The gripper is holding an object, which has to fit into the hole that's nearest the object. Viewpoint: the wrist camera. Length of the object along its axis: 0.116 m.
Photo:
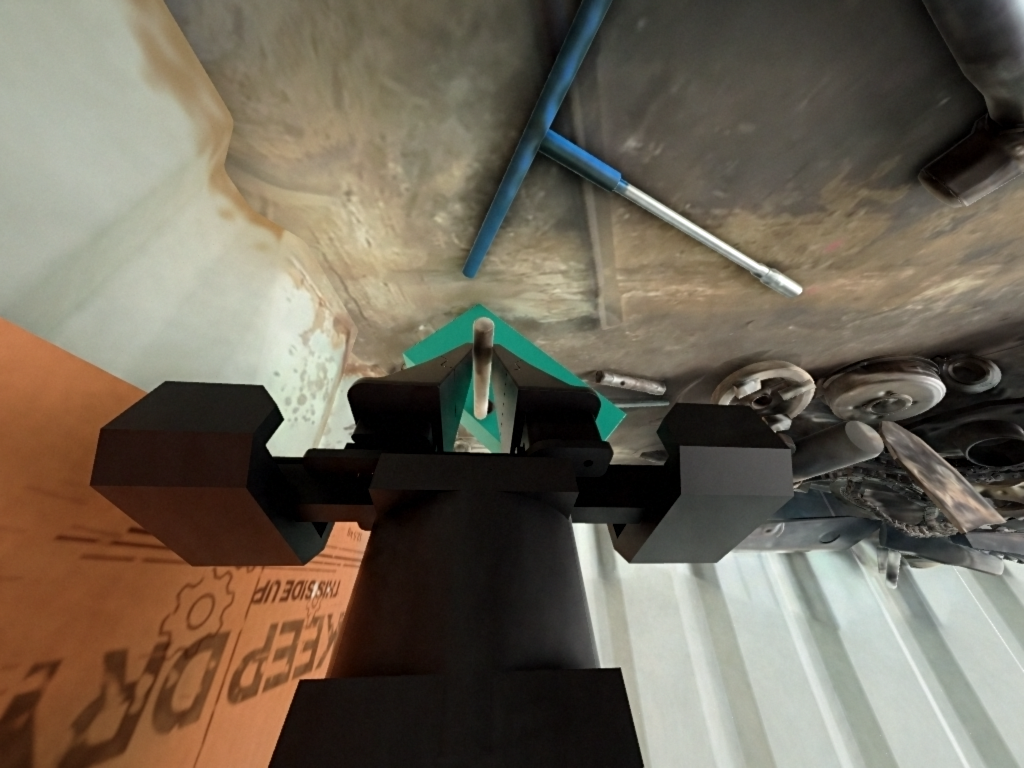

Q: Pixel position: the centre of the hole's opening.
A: x=485, y=406
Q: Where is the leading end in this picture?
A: x=480, y=414
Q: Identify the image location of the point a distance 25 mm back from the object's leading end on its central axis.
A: x=480, y=401
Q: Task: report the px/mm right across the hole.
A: 1.2
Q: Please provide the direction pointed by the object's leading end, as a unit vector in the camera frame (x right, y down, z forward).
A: [-0.10, 0.46, 0.88]
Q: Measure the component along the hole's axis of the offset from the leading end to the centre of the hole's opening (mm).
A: 5.6
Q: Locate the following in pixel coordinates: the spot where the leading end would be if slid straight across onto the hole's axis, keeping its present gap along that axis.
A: x=485, y=403
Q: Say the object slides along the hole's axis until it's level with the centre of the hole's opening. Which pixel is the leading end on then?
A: x=480, y=417
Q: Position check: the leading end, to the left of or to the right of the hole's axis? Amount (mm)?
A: 3.7 mm left
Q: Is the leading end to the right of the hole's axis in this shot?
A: no
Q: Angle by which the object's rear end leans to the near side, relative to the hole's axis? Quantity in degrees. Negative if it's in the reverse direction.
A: 5
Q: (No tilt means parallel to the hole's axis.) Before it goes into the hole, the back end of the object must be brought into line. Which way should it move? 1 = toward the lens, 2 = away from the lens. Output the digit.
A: 2
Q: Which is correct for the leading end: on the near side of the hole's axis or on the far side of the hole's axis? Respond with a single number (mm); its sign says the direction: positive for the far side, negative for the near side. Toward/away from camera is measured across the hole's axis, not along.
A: -9.9
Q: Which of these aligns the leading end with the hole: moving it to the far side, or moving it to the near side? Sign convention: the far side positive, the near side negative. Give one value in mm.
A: 9.9
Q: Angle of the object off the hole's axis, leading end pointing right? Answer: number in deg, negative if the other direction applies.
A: 0
